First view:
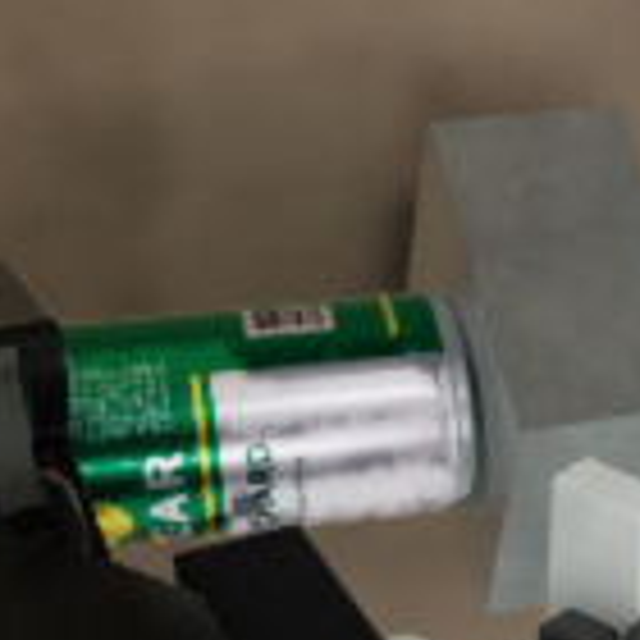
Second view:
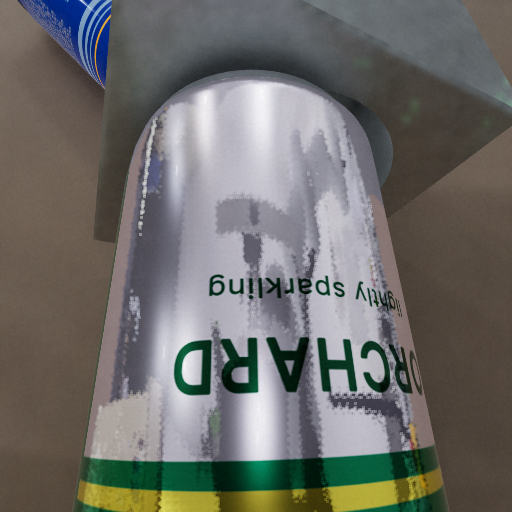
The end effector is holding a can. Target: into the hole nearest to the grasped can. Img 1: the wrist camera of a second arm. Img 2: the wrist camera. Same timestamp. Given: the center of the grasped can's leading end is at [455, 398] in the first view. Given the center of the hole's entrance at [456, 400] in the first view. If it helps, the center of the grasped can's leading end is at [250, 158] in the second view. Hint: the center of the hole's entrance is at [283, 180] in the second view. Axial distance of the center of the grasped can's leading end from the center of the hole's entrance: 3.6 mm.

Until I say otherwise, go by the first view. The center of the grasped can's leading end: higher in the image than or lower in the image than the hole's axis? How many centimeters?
0.1 cm higher
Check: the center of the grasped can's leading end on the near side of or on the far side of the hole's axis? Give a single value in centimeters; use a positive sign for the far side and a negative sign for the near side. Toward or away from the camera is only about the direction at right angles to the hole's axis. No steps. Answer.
-1.5
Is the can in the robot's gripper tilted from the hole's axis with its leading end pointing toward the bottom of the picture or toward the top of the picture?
down
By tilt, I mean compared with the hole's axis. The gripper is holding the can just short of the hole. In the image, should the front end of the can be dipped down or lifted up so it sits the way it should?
up
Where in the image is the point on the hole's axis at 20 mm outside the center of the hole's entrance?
[380, 411]
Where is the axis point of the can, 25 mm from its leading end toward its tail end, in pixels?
[354, 408]
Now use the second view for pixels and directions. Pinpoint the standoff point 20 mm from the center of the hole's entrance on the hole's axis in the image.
[289, 243]
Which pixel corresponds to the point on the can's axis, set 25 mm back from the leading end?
[253, 253]
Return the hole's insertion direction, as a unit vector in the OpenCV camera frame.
[-0.03, -0.88, 0.47]
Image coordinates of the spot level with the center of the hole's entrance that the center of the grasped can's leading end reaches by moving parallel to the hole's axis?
[250, 147]
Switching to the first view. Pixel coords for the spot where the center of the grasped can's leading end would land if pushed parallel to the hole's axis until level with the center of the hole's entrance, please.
[469, 396]
